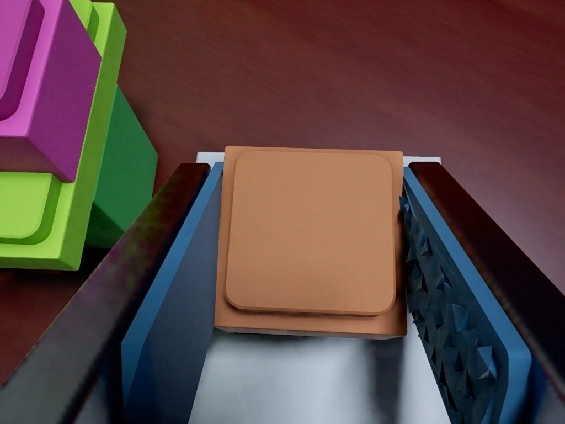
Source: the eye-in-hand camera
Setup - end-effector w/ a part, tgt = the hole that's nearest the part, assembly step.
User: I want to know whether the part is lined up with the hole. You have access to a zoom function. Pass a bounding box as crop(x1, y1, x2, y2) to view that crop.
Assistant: crop(160, 94, 490, 424)
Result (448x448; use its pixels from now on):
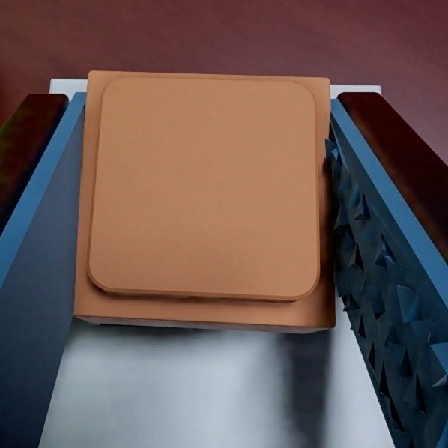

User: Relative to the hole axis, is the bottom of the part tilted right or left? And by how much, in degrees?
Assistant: 0°
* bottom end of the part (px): [201, 221]
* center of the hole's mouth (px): [203, 218]

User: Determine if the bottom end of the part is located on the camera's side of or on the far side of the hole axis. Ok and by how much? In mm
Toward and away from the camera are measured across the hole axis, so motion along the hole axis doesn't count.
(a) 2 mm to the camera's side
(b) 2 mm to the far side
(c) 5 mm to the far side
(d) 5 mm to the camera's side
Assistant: a

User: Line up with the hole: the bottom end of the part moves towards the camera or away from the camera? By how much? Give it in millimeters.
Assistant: 2 mm away

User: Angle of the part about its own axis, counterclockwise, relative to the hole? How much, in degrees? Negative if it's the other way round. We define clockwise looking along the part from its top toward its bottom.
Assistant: -1
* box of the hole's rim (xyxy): [87, 118, 315, 333]

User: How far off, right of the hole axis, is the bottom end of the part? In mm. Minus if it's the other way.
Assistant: 0

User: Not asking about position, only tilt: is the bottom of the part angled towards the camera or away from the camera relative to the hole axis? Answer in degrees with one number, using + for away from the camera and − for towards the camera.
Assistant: +5

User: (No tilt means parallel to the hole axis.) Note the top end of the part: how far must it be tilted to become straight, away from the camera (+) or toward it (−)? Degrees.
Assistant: 5°
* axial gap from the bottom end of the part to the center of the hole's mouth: 7 mm

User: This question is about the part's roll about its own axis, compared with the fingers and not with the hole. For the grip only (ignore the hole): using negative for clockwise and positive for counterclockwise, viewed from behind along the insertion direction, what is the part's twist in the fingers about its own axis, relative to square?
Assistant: -2°

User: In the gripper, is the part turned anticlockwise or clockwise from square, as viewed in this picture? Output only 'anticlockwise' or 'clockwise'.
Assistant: clockwise
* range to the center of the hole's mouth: 10.7 cm
